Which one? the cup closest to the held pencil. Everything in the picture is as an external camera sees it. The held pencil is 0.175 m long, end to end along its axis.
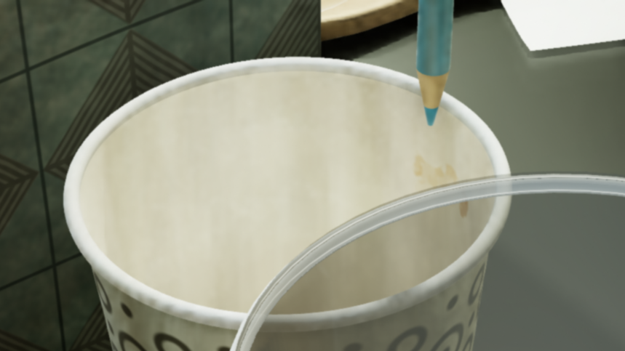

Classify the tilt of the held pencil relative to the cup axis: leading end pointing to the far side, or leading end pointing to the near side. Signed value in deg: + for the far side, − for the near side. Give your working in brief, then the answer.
Leading end at (430, 125)
20 mm back along its center line: (434, 42)
If it were straight, that would be at (431, 43)
The difference has a component of 0.4 px to the far side
At about 2.74 px/mm, that's 0.4 / 2.74 = 0.1 mm
Its tail end leans asin(0.1 / 20) = 0° that way
Answer: 0
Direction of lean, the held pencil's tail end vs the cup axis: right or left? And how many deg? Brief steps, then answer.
Leading end at (430, 125)
20 mm back along its center line: (434, 42)
If it were straight, that would be at (431, 43)
The difference has a component of 2.5 px right
At about 5.03 px/mm, that's 2.5 / 5.03 = 0.5 mm
Its tail end leans asin(0.5 / 20) = 1° that way, so its leading end points left
Answer: Right, 1°
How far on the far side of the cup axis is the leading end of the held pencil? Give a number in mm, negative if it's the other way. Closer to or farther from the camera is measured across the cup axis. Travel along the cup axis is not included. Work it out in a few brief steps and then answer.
Leading end at (430, 125), cup at (287, 177)
Gap along the axis ≈ 0.8 mm
Pushed straight in, it lands at (430, 128)
Its miss has a component of 48.1 px to the far side
Scale that way ≈ 2.9 px/mm
Offset = 48.1 / 2.9 = 16.6 mm
Answer: 16.6
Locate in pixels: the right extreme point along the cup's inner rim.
(498, 176)
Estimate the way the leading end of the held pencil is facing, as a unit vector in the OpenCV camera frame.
[0.01, 0.80, 0.60]
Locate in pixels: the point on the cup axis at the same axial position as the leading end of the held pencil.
(287, 174)
